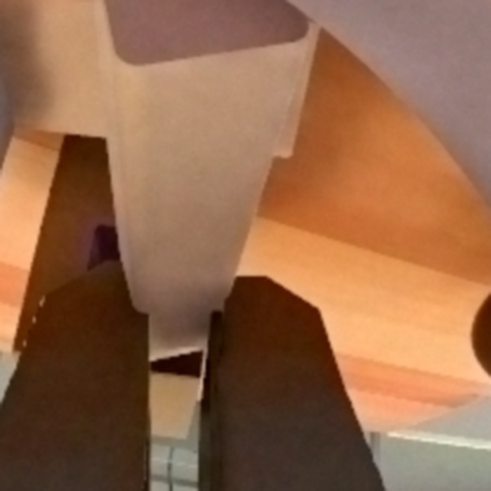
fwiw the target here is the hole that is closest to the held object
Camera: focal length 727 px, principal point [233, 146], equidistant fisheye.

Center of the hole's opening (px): [134, 269]
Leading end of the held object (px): [170, 321]
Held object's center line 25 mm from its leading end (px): [174, 260]
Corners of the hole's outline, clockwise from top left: [96, 224], [185, 236], [175, 316], [80, 303]
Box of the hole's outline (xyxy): [80, 224, 185, 316]
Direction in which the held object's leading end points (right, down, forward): [-0.10, 0.48, 0.87]
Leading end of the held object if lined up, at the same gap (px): [134, 260]
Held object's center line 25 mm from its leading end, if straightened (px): [179, 236]
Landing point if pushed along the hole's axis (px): [169, 328]
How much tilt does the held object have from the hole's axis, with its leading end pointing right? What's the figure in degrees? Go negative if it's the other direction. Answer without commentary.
1
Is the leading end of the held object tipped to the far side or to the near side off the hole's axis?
Far side
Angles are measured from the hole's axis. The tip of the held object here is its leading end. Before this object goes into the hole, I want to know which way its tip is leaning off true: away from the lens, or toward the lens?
Away from the lens
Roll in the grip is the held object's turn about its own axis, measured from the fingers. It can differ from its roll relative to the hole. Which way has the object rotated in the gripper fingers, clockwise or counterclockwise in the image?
Counterclockwise
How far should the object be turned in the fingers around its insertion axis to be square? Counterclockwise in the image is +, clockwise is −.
-14°
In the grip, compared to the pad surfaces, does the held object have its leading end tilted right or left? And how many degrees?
0°
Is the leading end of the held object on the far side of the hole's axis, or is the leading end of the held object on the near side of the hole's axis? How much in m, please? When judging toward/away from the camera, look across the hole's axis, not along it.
0.0092 m to the near side
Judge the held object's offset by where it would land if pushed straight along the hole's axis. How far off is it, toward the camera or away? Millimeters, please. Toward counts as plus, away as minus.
+9.2 mm
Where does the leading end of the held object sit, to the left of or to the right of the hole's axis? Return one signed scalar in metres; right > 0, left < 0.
0.0054
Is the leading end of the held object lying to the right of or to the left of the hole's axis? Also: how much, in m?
0.0054 m right
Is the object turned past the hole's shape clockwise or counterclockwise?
counterclockwise
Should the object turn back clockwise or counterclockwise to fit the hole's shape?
clockwise
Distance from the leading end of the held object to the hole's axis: 0.0107 m
